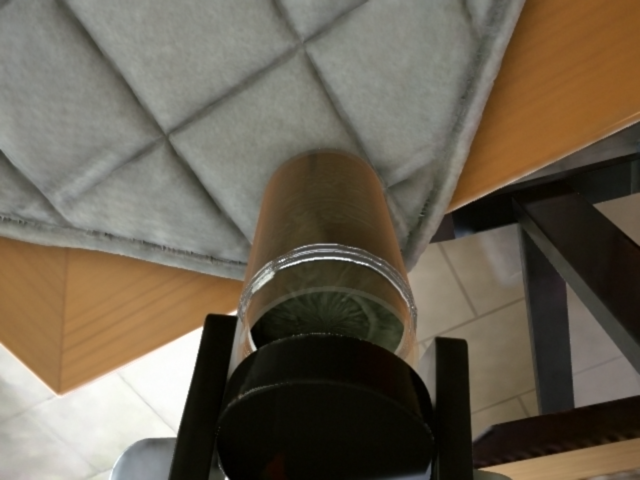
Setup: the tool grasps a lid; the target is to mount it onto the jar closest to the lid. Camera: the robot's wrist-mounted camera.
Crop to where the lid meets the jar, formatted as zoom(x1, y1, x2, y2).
zoom(170, 110, 540, 480)
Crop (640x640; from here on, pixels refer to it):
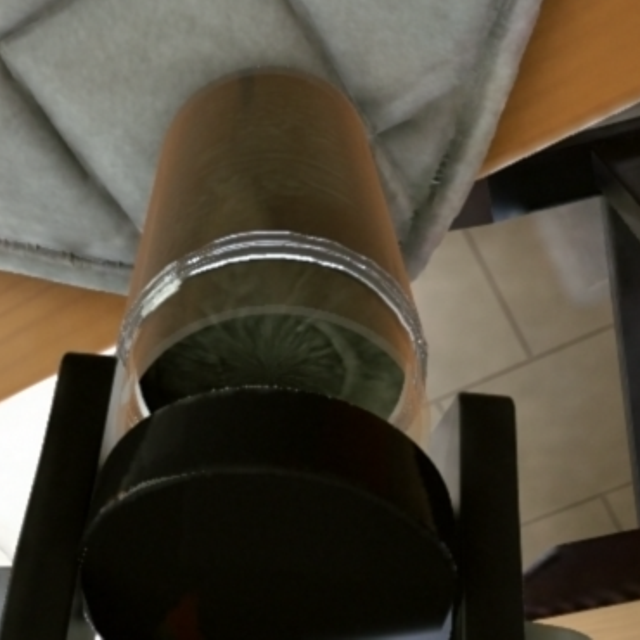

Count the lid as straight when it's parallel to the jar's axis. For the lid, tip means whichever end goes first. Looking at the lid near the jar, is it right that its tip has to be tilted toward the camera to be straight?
No

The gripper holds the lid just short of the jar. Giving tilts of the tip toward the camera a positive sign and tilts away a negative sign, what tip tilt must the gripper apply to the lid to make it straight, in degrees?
-3°

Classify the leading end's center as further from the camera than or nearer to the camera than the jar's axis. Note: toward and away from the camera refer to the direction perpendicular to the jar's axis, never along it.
further

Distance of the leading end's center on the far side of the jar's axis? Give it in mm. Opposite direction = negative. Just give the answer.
8.9

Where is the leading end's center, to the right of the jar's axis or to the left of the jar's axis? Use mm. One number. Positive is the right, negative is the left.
-0.4

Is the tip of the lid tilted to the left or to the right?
The tip is tilted to the right.

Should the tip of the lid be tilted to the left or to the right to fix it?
The tip should be tilted to the left.
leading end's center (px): (272, 519)
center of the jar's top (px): (273, 437)
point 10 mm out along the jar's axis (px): (275, 495)
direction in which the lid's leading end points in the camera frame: [0.08, -0.52, 0.85]
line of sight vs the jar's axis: 41°
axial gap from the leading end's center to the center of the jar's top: 5.2 mm
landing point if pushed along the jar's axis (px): (271, 489)
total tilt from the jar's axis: 6°
